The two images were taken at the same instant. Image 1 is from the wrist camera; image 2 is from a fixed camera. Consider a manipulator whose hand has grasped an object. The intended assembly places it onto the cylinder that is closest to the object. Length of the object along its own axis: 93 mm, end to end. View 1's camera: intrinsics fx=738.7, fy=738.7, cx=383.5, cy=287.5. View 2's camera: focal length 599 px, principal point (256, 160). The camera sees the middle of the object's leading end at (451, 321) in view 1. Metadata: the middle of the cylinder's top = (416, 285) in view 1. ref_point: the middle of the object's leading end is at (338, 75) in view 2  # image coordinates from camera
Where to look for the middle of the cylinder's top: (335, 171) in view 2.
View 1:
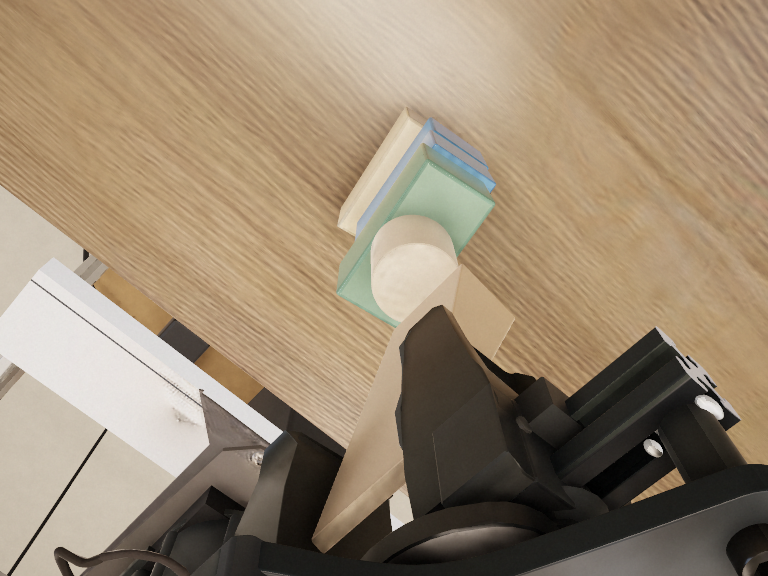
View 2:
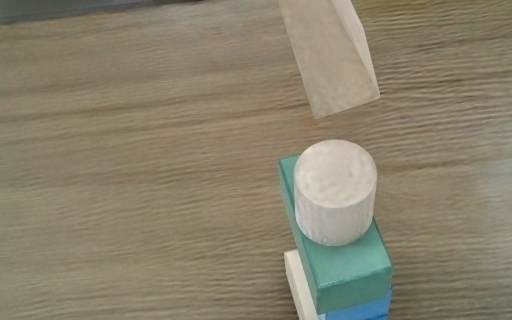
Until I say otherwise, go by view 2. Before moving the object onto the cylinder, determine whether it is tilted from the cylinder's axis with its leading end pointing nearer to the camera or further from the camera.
further

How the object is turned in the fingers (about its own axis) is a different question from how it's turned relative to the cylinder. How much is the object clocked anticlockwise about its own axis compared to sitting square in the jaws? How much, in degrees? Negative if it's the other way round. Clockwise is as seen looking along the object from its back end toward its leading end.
+1

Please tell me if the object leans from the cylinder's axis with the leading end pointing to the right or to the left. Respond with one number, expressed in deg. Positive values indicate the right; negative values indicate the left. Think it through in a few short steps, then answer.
Leading end at (338, 75)
30 mm back along its center line: (311, 12)
If it were straight, that would be at (341, 0)
The difference has a component of 28.8 px to the left
At about 3.77 px/mm, that's 28.8 / 3.77 = 7.6 mm
Its back end leans asin(7.6 / 30) = 15° that way, so its leading end points to the right
So: +15

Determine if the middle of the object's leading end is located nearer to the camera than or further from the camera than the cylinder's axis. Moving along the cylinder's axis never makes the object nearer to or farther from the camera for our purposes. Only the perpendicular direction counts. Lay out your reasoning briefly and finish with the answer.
View 2: leading end at (338, 75), cylinder at (335, 171)
View 1: leading end at (451, 321), cylinder at (416, 285)
Let g be the gap along the axis, d the offset away from view 2's camera, and s the offset to the right in view 2
s ≈ -0.2 mm
In view 2 it looks 29.5 mm out along the axis: 0.54 g + 0.84 d = 29.5
In view 1 it looks 10.9 mm out along the axis: 0.38 g - 0.46 d + 0.8 s = 10.9
Solving: g = 40.3 mm, d = 9.2 mm
So: further
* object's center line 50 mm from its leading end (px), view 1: (416, 389)
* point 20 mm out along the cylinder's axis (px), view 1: (420, 310)
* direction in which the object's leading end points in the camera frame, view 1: [0.23, -0.24, 0.94]
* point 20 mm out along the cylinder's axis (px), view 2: (336, 138)
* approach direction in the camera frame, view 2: [0.09, 0.55, 0.83]
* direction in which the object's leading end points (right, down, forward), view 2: [0.35, 0.45, 0.82]
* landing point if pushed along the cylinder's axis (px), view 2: (335, 149)
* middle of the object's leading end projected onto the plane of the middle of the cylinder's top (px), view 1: (439, 268)

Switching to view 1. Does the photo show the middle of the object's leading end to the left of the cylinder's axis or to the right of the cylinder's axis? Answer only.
right
